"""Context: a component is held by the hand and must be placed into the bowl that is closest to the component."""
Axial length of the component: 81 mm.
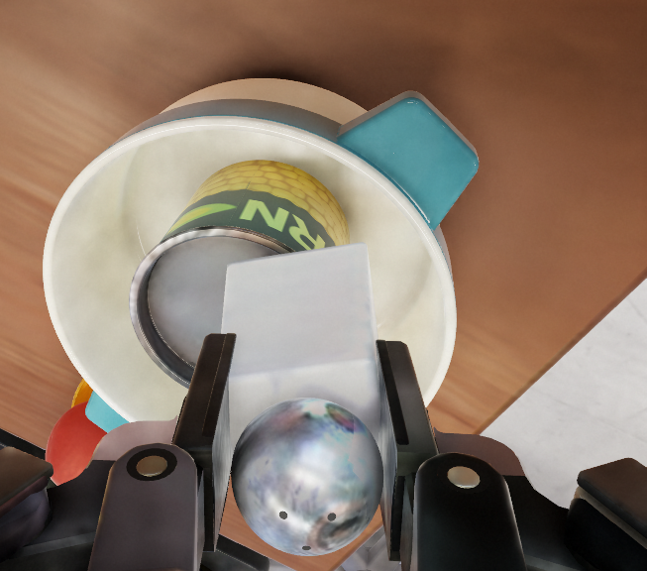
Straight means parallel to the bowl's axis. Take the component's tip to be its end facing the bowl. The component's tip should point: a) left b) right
b
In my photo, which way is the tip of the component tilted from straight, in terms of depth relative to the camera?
Away from the camera
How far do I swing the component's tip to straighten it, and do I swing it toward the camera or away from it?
11.4°, toward the camera
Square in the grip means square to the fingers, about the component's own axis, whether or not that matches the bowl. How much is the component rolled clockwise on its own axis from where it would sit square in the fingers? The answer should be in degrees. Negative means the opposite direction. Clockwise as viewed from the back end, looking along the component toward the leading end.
-10.6
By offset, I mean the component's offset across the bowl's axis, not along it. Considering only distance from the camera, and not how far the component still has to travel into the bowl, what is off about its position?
It is too close to the camera
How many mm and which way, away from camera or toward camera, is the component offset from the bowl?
19.6 mm toward the camera.
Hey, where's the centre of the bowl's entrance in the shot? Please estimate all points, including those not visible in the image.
[238, 326]
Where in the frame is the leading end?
[305, 308]
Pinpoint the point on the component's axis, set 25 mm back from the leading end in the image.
[305, 352]
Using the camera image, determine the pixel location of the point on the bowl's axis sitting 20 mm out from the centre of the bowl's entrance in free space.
[221, 368]
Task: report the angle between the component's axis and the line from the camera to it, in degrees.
24.5 degrees
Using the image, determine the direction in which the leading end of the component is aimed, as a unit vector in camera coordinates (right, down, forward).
[0.05, -0.38, 0.92]
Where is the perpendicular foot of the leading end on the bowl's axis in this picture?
[231, 343]
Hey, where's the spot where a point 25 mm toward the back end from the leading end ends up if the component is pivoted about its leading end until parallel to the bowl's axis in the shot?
[290, 366]
